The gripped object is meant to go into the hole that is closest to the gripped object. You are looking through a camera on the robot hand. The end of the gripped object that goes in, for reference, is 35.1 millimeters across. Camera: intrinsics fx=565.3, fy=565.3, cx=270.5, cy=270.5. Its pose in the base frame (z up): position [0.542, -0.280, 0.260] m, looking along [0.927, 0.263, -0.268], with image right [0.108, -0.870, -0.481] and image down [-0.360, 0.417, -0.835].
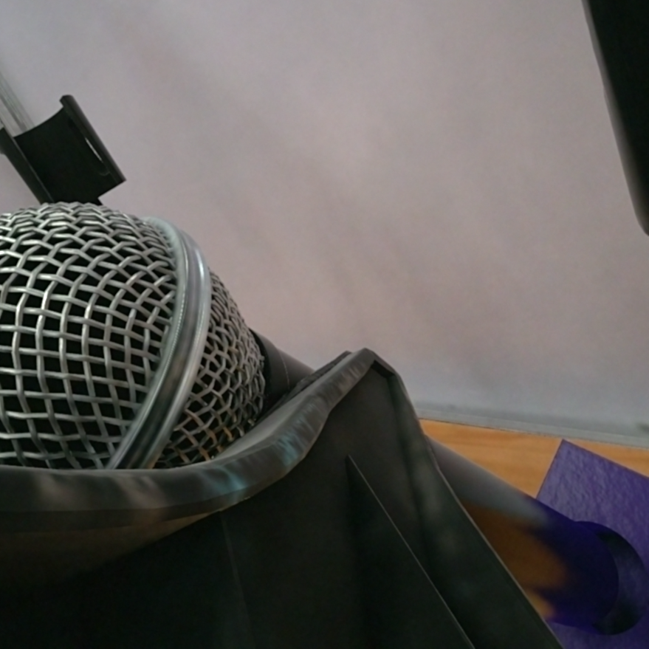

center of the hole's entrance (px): (590, 575)
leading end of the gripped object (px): (566, 571)
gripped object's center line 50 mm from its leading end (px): (509, 547)
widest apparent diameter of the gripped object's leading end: 114 px
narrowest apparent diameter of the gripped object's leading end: 93 px
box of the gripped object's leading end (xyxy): [518, 520, 620, 627]
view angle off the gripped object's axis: 19°
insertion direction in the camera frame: [0.65, 0.44, 0.62]
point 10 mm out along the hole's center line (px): (582, 572)
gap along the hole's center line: 16 mm
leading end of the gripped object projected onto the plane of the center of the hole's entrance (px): (580, 576)
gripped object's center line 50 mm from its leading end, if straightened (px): (514, 553)
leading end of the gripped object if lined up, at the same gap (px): (576, 570)
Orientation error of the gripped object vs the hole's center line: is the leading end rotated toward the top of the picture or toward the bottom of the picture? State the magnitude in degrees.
down, 2°
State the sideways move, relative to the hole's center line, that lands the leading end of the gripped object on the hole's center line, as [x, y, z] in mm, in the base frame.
[-1.0, -3.5, 0.3]
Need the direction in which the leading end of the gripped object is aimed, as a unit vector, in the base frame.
[0.45, -0.23, -0.86]
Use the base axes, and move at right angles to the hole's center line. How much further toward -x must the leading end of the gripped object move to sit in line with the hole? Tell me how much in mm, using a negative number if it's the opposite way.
1
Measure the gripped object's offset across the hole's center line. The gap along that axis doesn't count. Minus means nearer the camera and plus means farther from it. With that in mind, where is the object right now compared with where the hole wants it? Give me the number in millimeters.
+3 mm
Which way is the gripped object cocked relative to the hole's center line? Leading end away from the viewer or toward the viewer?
toward
